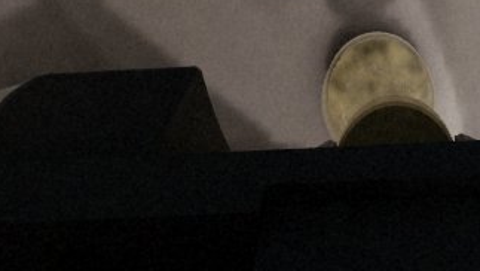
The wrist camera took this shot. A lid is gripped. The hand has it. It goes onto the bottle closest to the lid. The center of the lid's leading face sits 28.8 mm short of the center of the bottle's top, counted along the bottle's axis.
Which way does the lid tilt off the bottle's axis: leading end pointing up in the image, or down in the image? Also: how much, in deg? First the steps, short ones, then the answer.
Leading end at [396, 162]
10 mm back along its center line: [397, 174]
If it were straight, that would be at [398, 174]
The difference has a component of 0.4 px up in the image
At about 4.09 px/mm, that's 0.4 / 4.09 = 0.1 mm
Its rear end leans asin(0.1 / 10) = 1° that way, so its leading end points down in the image
Answer: Down, 1°
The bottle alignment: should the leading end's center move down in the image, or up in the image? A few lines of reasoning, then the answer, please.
Leading end at [396, 162], bottle at [380, 113]
Gap along the axis ≈ 28.8 mm
Pushed straight on, it lands at [391, 133]
Its miss has a component of 20.0 px down in the image
Scale that way ≈ 3.09 px/mm
Offset = 20.0 / 3.09 = 6.5 mm
Answer: Up
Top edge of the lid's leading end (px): [395, 94]
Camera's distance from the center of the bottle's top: 19.9 cm
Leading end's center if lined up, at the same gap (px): [382, 137]
